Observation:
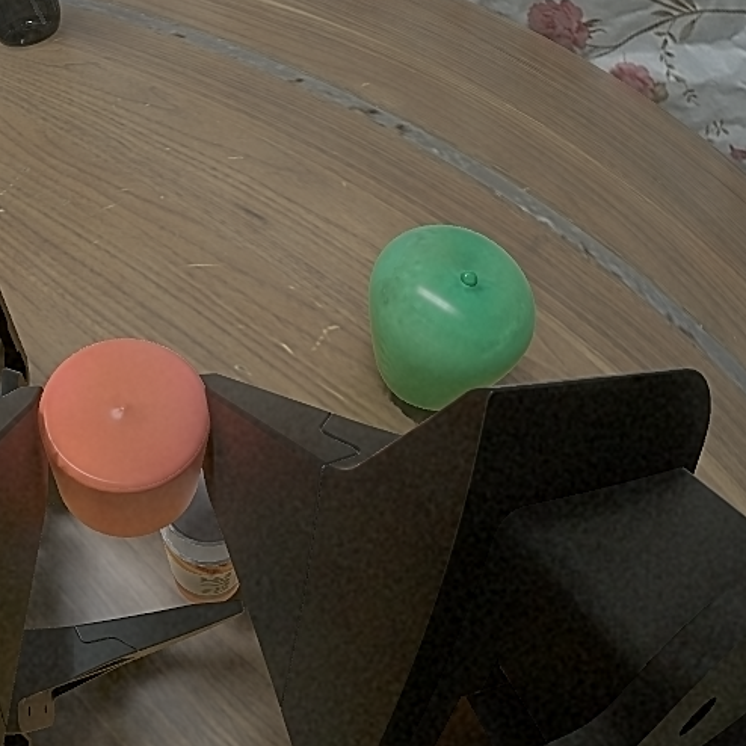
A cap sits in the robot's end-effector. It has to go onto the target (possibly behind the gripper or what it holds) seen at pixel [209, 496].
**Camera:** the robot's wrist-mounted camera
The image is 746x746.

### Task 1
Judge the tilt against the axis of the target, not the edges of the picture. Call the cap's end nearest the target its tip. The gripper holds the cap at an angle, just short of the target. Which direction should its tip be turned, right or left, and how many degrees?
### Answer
Right, 6.2 degrees
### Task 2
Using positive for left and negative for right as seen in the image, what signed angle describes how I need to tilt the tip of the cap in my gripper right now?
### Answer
-6.2°
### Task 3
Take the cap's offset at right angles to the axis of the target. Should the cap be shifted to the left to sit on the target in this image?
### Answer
No
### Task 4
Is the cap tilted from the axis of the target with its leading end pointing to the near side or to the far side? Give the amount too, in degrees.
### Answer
Near side, 0.1 degrees
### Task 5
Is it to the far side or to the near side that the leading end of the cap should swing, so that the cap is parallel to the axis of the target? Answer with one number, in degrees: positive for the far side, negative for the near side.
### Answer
0.1
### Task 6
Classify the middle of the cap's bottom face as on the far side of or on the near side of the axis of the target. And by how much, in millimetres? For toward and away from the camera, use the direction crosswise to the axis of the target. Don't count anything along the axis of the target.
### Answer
Near side, 2 mm
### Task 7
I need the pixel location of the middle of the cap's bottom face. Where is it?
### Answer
(127, 468)
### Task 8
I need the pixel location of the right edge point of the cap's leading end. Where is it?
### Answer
(198, 459)
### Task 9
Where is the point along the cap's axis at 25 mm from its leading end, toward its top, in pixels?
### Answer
(124, 407)
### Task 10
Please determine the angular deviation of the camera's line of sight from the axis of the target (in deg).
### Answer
18.2 degrees
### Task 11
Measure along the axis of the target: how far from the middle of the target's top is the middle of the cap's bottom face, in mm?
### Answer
30 mm
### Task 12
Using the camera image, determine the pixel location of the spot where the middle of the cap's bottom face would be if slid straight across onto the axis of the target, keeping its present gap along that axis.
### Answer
(209, 446)
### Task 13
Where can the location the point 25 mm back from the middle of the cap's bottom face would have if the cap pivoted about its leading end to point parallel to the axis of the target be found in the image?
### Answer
(106, 409)
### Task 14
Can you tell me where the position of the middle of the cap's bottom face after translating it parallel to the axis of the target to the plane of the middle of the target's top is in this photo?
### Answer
(143, 513)
